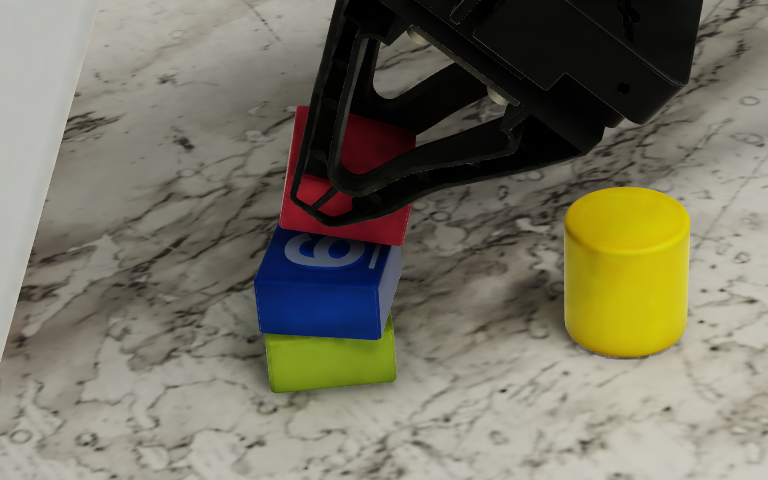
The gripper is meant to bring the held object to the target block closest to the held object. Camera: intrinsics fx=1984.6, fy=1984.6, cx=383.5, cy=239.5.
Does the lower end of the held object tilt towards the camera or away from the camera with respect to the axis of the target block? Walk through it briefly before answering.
If it were straight, the held object would be seen about 59° from end-on
It's seen about 53° from end-on
Its top leans 59 - 53 = 6° towards the camera, so its lower end points away from the camera
So: Away

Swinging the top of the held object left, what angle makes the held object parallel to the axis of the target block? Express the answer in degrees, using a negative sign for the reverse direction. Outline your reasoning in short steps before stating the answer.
Lower end at [344, 200]
10 mm back along its center line: [350, 167]
If it were straight, that would be at [341, 164]
The difference has a component of 8.8 px right
At about 4.22 px/mm, that's 8.8 / 4.22 = 2.1 mm
Its top leans asin(2.1 / 10) = 12° that way, so its lower end points left
So: +12

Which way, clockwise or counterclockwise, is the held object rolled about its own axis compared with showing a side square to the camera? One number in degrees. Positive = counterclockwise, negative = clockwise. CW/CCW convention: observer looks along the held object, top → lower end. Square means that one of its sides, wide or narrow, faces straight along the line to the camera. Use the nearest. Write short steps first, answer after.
Across its lower end, its midline runs from [283, 190] to [404, 209]
Square to the camera, that would run from [284, 188] to [404, 211]
So it's rolled about 3° counterclockwise
So: +3

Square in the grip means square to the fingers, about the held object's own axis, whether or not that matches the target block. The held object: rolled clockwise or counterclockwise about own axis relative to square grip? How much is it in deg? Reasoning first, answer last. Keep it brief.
Across its lower end, its midline runs from [283, 190] to [404, 209]
Square in the fingers, that would run from [285, 184] to [403, 216]
So it's rolled about 10° counterclockwise
So: Counterclockwise, 10°

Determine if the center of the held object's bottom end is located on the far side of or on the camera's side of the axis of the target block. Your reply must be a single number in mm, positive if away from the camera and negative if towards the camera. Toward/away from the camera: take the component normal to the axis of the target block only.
+12.7

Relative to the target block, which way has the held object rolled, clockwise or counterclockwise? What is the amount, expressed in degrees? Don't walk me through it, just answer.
Counterclockwise, 8°

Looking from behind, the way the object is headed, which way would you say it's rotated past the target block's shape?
Counterclockwise.

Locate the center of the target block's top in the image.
[327, 248]

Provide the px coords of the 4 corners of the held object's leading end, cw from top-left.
[288, 154], [406, 172], [402, 248], [278, 229]

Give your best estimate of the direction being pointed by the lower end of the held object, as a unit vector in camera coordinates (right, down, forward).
[-0.16, 0.78, 0.61]

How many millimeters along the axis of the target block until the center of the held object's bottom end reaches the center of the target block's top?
5.1 mm

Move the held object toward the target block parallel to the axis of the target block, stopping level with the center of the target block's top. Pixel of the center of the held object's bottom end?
[345, 218]
